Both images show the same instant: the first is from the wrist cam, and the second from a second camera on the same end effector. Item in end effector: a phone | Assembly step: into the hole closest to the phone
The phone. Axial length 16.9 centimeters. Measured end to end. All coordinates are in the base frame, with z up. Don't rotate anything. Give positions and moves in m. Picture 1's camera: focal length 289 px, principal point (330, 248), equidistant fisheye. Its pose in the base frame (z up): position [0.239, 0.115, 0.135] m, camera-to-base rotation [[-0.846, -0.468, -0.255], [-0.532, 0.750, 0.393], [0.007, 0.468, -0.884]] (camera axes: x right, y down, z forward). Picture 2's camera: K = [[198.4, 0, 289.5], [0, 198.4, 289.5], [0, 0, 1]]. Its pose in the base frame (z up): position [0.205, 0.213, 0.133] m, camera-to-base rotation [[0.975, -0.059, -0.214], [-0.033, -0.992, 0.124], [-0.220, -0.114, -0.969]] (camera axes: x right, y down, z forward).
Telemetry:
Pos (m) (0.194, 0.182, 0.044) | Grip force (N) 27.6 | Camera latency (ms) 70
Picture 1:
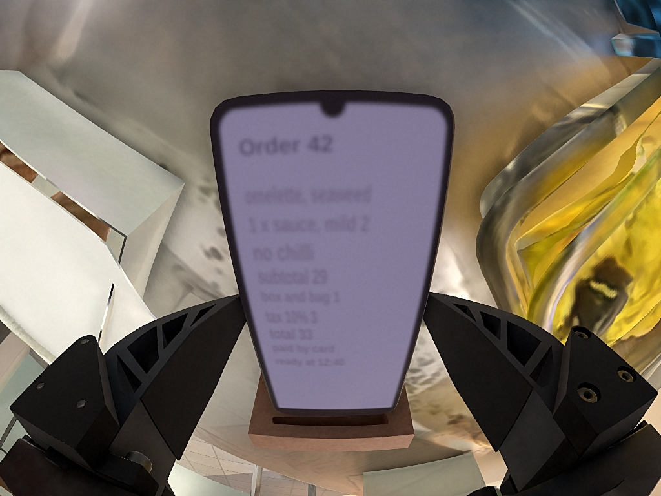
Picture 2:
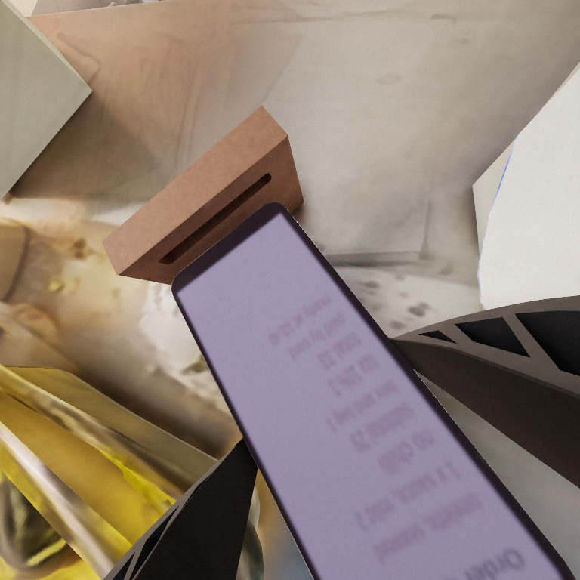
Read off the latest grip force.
27.6 N

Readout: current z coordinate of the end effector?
0.044
